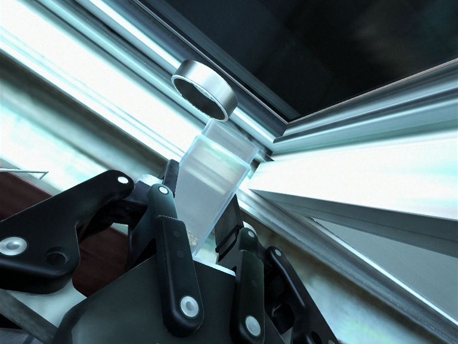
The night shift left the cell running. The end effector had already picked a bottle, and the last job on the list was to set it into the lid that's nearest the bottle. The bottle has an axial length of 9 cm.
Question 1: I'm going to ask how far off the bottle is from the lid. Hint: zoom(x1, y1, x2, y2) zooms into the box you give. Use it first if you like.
zoom(170, 0, 380, 210)
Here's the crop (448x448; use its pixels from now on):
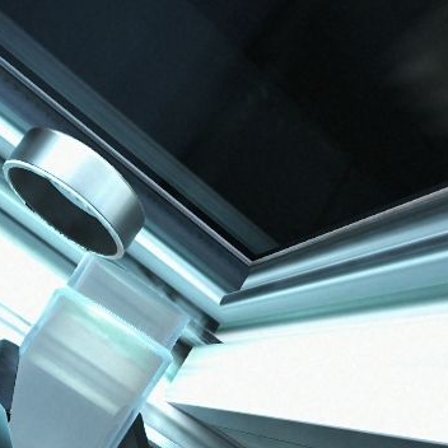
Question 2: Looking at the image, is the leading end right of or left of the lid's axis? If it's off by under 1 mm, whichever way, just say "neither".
right
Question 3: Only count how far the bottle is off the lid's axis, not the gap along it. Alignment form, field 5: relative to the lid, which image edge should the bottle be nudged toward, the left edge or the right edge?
Left edge
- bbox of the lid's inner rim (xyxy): [7, 166, 117, 255]
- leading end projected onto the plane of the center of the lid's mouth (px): (147, 272)
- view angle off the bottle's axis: 84 degrees
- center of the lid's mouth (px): (63, 214)
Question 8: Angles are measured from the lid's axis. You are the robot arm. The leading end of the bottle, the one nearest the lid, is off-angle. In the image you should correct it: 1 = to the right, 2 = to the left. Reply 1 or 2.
1
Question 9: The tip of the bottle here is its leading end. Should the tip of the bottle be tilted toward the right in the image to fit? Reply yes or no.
yes
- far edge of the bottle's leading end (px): (130, 288)
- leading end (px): (138, 286)
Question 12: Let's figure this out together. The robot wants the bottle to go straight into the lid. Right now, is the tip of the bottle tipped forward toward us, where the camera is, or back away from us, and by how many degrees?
Forward toward us, 8 degrees.
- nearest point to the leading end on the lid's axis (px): (53, 228)
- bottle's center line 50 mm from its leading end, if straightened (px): (48, 421)
